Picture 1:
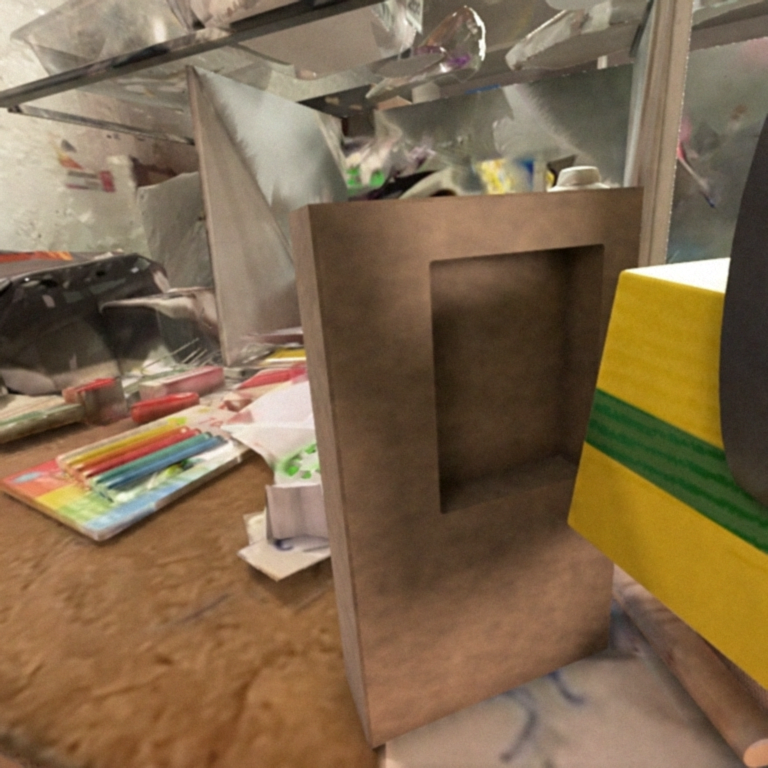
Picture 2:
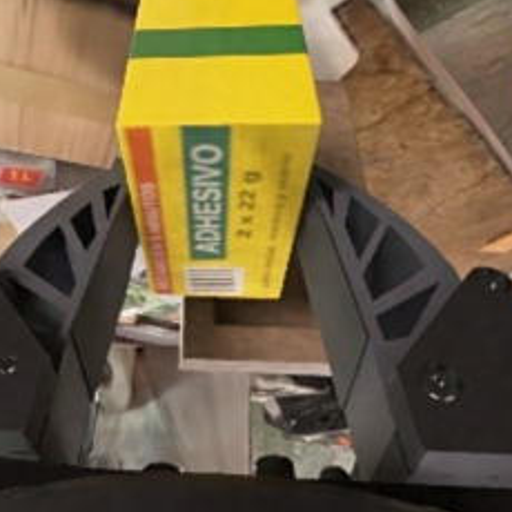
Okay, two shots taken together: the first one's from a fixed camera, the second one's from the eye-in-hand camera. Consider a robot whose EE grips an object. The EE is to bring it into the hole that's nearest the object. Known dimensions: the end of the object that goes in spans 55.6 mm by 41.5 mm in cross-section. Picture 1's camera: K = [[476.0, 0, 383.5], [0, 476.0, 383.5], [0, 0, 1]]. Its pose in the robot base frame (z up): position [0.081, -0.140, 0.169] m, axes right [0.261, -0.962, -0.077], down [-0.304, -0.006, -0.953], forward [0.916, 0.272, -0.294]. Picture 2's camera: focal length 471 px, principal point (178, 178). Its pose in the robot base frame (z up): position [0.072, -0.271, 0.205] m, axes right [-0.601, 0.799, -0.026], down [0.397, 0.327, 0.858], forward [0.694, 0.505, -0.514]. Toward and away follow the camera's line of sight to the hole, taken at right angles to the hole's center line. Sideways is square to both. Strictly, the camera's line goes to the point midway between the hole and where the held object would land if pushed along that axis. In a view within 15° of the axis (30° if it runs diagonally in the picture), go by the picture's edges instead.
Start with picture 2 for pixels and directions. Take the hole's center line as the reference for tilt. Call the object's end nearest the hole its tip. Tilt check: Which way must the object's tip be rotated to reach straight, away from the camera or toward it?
The tip must be rotated 6° away from the camera.
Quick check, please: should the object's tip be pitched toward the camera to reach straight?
No
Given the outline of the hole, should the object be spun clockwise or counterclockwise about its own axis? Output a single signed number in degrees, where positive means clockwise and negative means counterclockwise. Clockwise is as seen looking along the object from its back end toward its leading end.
-1
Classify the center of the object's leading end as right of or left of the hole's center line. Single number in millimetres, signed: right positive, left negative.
-21.7
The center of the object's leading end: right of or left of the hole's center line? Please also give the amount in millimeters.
21.7 mm left
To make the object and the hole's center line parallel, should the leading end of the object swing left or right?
Left
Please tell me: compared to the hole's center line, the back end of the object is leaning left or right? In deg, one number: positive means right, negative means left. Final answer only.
-9
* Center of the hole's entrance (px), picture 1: (521, 381)
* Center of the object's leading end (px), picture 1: (657, 392)
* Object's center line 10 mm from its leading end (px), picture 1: (704, 412)
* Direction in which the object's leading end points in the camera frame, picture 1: [-0.45, -0.38, 0.81]
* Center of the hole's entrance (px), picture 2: (268, 251)
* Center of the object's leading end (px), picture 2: (215, 226)
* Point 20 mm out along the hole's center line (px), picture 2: (279, 230)
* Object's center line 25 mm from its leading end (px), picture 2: (214, 182)
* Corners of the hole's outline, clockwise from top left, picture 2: (211, 185), (314, 189), (334, 329), (213, 325)
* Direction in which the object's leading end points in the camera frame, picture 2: [0.07, 0.64, 0.76]
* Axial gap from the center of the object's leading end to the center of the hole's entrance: 16.7 mm
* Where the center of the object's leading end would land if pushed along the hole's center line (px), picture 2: (210, 244)
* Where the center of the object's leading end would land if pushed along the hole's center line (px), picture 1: (599, 374)
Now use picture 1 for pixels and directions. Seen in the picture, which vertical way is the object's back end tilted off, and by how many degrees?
Down, 5°
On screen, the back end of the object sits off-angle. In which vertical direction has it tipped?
Down
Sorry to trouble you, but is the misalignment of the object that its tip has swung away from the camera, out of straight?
No
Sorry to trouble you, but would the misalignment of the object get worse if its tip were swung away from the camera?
No
